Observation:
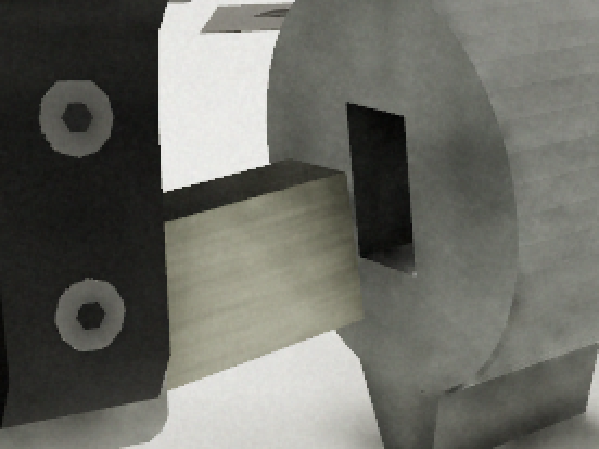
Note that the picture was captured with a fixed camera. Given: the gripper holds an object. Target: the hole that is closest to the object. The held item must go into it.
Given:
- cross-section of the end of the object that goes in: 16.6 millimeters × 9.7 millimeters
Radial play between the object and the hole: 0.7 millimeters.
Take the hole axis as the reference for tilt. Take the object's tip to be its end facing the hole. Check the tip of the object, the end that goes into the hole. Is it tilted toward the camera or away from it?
Away from it
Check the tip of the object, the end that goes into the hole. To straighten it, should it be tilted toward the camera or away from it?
Toward the camera
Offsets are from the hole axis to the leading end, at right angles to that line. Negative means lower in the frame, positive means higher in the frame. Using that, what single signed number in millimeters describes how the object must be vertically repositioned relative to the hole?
+3.9 mm
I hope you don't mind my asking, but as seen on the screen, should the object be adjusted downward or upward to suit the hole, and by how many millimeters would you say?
Upward, 3.9 mm
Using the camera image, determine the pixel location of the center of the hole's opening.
[380, 189]
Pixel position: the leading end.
[329, 238]
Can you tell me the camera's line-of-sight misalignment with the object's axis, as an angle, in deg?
56°
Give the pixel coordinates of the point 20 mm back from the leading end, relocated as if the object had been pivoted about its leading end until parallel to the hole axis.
[165, 278]
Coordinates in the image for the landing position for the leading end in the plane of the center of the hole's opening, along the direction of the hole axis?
[383, 225]
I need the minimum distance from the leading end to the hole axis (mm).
4.1 mm
